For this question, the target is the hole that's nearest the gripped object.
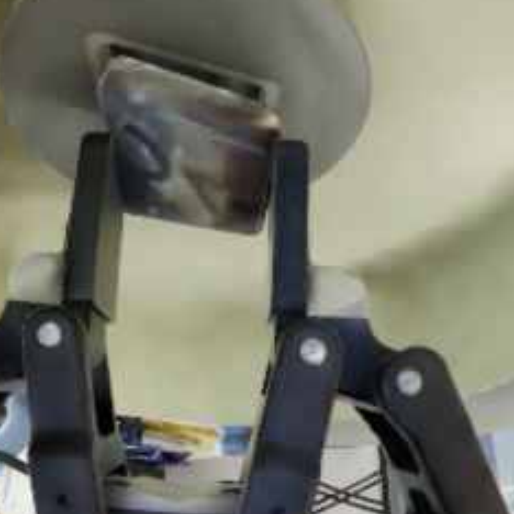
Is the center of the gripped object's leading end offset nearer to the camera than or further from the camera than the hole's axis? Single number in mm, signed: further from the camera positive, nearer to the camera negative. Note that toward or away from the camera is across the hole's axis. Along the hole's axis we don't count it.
0
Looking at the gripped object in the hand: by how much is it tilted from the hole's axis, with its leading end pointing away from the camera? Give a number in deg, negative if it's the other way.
18
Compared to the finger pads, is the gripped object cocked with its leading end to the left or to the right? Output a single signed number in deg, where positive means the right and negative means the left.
-2
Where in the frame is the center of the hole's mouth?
(179, 109)
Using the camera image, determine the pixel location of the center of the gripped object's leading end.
(189, 132)
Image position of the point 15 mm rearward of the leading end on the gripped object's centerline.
(185, 166)
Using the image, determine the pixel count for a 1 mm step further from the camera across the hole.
2.7
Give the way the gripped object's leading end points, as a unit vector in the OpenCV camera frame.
[-0.04, -0.49, 0.87]
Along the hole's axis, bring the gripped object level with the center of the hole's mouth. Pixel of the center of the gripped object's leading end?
(191, 109)
